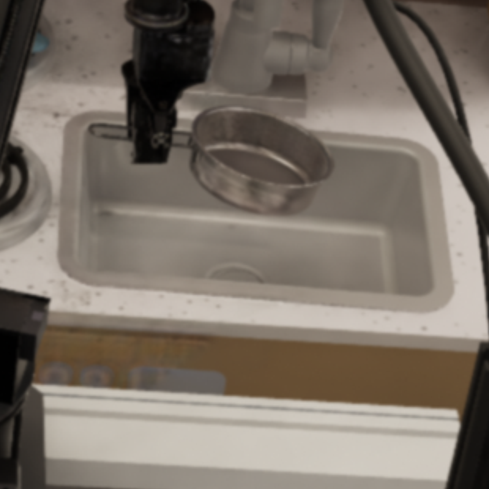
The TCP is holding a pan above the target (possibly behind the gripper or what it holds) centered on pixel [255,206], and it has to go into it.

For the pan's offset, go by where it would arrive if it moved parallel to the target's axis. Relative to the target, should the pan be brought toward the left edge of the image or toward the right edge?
It should be brought toward the right edge.
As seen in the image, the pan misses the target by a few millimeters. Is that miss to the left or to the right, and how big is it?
To the left, 5 mm
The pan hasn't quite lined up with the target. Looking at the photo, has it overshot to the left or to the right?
It has overshot to the left.
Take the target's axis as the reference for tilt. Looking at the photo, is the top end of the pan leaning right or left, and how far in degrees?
Right, 8°
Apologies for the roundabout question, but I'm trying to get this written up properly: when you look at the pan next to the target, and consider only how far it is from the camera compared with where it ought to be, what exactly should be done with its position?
Move it farther from the camera
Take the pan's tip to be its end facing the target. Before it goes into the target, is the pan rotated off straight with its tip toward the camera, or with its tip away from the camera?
It's rotated with its tip toward the camera.
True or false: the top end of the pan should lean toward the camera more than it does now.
True
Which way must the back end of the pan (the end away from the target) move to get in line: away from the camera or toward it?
Toward it
